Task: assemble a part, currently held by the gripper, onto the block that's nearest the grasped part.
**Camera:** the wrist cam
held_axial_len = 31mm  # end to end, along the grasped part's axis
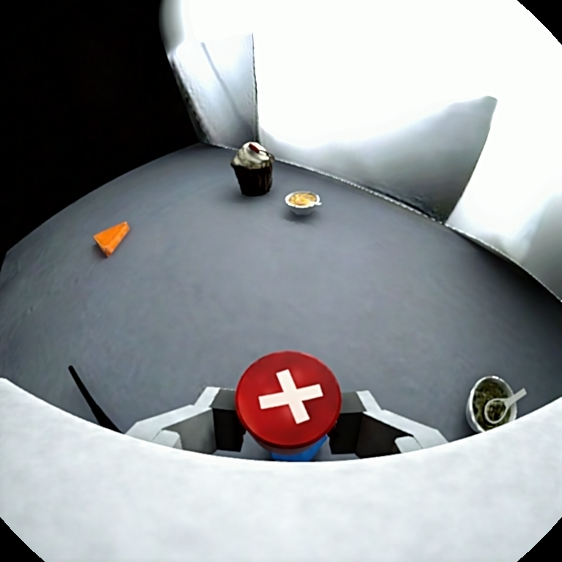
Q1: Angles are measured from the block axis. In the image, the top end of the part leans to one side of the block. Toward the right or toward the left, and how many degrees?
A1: Toward the right, 4°
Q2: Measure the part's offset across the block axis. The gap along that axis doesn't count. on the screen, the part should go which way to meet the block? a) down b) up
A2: a
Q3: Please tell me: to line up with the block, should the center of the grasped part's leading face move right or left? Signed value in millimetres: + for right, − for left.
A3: 2.2
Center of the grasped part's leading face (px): [286, 418]
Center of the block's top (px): [294, 434]
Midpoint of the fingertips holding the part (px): [287, 406]
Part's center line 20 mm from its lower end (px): [287, 405]
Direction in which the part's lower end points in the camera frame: [0.00, 0.68, 0.73]
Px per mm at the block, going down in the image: 1.9
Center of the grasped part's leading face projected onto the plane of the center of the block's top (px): [289, 429]
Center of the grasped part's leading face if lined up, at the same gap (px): [292, 424]
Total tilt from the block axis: 4 deg
